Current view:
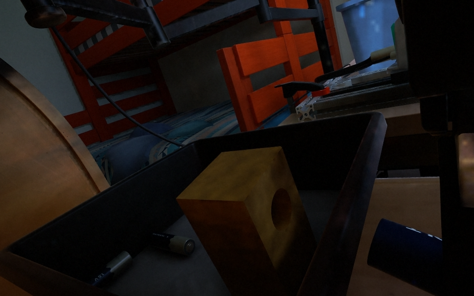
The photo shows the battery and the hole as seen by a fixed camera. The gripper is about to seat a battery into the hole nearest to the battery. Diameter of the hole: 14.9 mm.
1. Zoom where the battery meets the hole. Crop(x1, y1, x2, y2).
crop(214, 36, 474, 296)
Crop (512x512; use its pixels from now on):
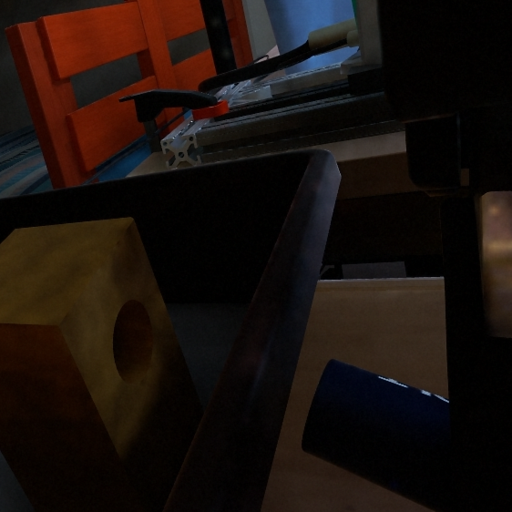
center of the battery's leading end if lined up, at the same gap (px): [310, 351]

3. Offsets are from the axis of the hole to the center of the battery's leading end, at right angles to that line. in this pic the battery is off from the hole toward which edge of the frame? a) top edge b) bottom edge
b

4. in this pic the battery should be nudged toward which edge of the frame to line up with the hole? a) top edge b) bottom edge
a
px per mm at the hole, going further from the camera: 2.7
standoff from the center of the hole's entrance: 29 mm
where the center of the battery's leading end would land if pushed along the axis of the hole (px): [139, 384]
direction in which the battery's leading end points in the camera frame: [-0.78, -0.24, 0.58]
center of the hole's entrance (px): [134, 341]

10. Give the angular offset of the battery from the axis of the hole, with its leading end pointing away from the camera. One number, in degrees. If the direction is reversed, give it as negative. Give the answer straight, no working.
-5

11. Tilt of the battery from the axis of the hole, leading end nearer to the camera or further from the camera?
nearer

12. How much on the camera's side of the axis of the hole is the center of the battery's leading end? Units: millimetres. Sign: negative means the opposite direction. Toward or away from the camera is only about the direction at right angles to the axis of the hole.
-3
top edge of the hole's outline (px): [135, 299]
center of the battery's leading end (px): [316, 403]

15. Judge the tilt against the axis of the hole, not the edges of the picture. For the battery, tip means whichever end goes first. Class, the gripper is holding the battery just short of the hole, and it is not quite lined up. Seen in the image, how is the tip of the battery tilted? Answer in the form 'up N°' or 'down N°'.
up 18°

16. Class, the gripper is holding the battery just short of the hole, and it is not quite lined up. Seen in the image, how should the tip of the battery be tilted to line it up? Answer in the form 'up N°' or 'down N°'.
down 18°
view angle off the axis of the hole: 62°
